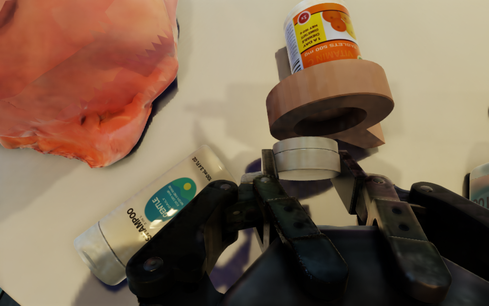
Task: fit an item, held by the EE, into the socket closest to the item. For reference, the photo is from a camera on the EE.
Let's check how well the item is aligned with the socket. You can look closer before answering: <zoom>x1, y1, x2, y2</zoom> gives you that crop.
<zoom>220, 30, 420, 230</zoom>
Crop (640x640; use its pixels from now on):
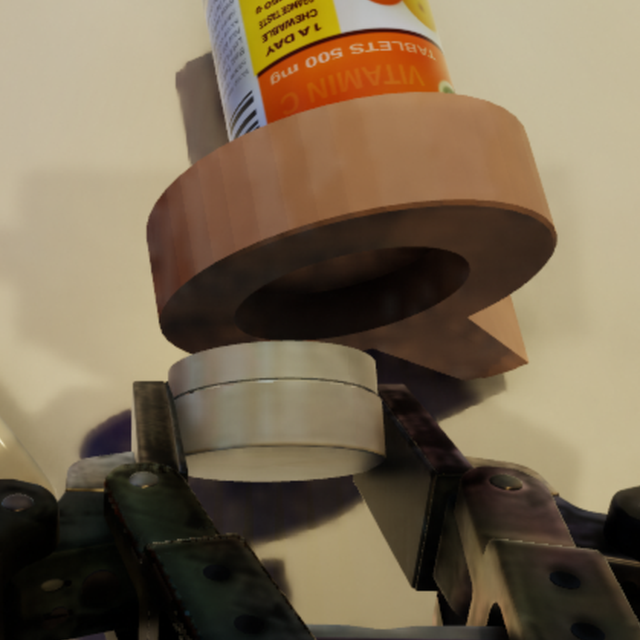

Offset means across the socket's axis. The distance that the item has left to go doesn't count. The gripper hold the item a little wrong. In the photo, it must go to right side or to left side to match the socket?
Right side

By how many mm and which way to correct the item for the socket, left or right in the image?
16.7 mm right
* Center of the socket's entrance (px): (348, 299)
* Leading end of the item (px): (269, 371)
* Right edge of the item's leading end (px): (375, 364)
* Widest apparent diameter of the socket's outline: 242 px
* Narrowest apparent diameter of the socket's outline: 78 px
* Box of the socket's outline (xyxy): [234, 246, 469, 341]
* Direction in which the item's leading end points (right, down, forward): [0.01, -0.97, 0.25]
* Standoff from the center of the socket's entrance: 11.6 mm
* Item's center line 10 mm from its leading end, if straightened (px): (278, 423)
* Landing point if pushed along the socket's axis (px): (258, 314)
